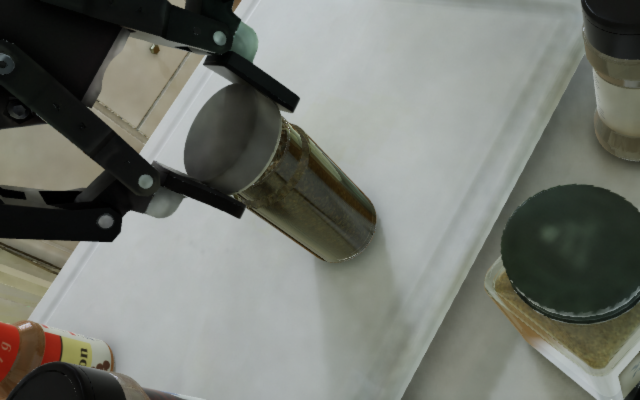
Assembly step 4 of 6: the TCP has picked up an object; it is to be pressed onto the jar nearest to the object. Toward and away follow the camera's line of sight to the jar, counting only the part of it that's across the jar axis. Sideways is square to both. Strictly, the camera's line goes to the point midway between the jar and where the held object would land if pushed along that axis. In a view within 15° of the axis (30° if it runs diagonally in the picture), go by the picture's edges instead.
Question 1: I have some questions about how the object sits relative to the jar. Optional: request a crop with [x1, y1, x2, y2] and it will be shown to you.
[180, 80, 330, 230]
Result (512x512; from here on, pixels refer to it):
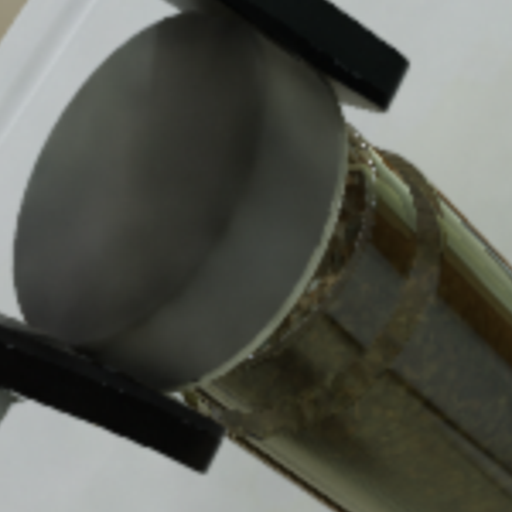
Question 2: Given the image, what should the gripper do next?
Swing the object's tail end 9 deg up in the image and 5 deg closer to the camera, pivoting on its leading end. Move the object 0.0010 m up in the image. Then push it straight on.
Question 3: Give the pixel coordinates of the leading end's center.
[214, 222]
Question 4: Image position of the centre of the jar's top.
[244, 238]
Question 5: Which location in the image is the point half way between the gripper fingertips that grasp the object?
[285, 262]
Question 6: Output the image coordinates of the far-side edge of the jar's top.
[169, 175]
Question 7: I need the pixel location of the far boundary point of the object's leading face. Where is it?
[139, 156]
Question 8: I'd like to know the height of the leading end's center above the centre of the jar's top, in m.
0.0056 m
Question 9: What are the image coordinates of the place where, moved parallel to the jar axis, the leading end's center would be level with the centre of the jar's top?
[241, 245]
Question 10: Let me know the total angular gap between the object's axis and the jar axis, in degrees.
10 deg
